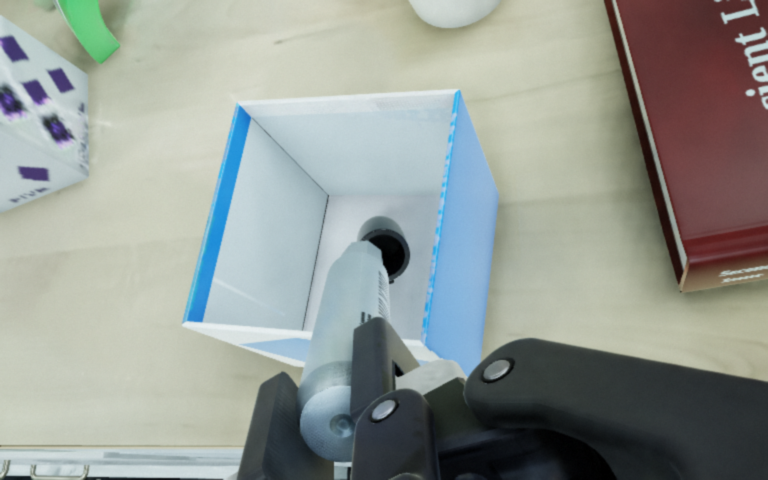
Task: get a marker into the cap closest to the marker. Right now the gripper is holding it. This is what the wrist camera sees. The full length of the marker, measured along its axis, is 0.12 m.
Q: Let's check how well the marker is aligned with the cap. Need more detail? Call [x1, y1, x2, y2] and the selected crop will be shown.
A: [300, 210, 460, 370]
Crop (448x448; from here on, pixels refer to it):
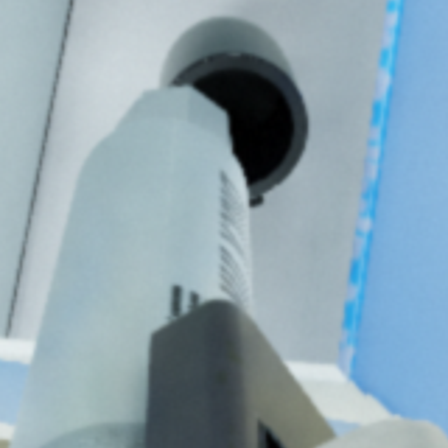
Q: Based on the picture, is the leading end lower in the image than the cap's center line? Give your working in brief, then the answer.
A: Leading end at [174, 142], cap at [232, 128]
Gap along the axis ≈ 17.0 mm
Pushed straight in, it lands at [173, 112]
Its miss has a component of 16.4 px up in the image
Scale that way ≈ 6.73 px/mm
Offset = 16.4 / 6.73 = 2.4 mm
So: no
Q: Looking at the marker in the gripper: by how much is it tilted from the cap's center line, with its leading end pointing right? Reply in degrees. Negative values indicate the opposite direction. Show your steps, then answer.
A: Leading end at [174, 142]
50 mm back along its center line: [160, 274]
If it were straight, that would be at [175, 257]
The difference has a component of 15.0 px left
At about 9.24 px/mm, that's 15.0 / 9.24 = 1.6 mm
Its tail end leans asin(1.6 / 50) = 2° that way, so its leading end points right
So: +2
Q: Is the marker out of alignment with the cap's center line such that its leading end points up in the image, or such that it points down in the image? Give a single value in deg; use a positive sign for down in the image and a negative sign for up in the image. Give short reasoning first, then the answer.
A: Leading end at [174, 142]
50 mm back along its center line: [160, 274]
If it were straight, that would be at [175, 257]
The difference has a component of 17.2 px down in the image
At about 8.81 px/mm, that's 17.2 / 8.81 = 2.0 mm
Its tail end leans asin(2.0 / 50) = 2° that way, so its leading end points up in the image
So: -2
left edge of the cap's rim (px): [170, 129]
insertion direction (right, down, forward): [-0.04, -0.22, 0.98]
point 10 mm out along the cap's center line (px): [235, 146]
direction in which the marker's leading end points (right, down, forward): [0.00, -0.26, 0.97]
